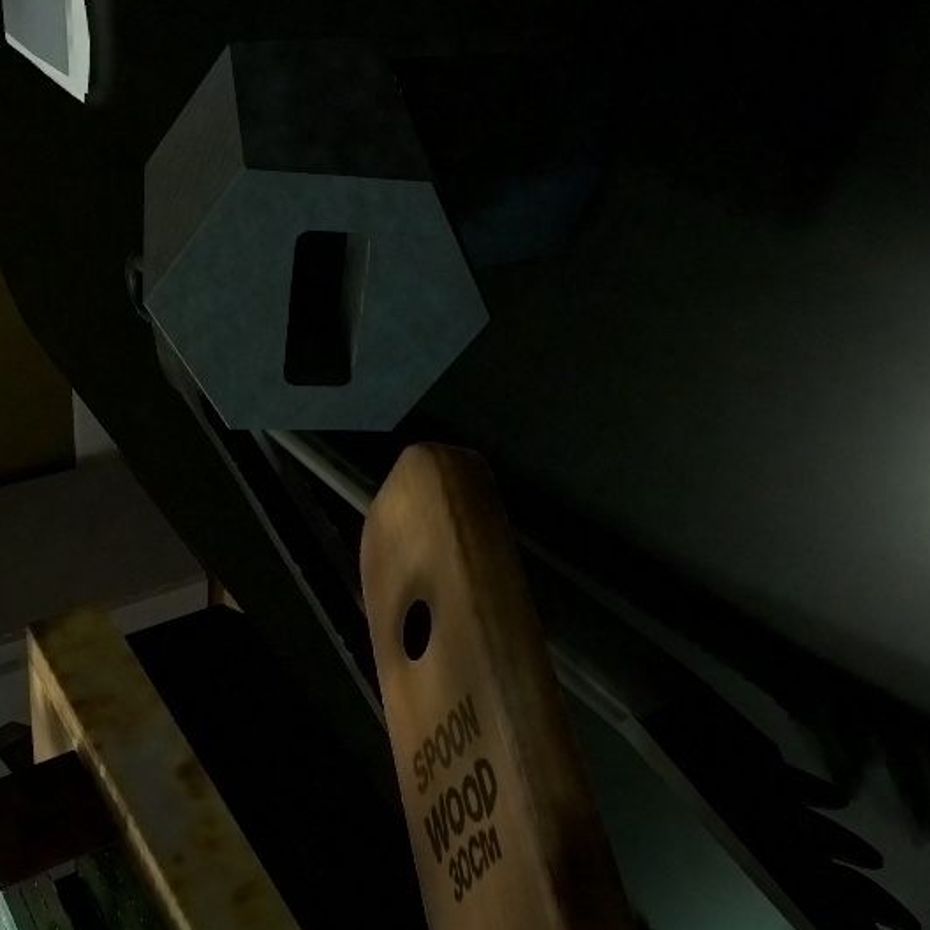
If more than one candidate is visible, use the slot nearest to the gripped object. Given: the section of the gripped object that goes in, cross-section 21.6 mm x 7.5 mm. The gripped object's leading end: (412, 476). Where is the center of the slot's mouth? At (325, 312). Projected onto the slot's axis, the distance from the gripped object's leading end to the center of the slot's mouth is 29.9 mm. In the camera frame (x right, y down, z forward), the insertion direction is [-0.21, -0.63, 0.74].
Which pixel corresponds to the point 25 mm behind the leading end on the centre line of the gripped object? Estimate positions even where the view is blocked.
(457, 659)
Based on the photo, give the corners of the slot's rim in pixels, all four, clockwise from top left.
(296, 229), (372, 233), (352, 387), (282, 385)
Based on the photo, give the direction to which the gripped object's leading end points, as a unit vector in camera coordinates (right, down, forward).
[-0.23, -0.72, 0.65]
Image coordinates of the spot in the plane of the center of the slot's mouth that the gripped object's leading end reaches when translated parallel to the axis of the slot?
(375, 331)
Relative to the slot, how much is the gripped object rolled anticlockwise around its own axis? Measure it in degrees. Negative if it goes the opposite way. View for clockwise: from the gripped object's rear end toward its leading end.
-15
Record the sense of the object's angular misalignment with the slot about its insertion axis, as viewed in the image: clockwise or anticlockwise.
clockwise
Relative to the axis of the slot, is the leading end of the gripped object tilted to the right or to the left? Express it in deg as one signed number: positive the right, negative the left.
0
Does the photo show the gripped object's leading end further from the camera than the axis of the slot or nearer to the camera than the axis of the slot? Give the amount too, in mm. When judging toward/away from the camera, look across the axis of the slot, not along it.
4.4 mm further
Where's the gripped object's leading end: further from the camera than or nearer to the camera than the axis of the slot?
Further
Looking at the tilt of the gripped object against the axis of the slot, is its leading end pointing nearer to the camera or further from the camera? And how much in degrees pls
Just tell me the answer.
7° nearer
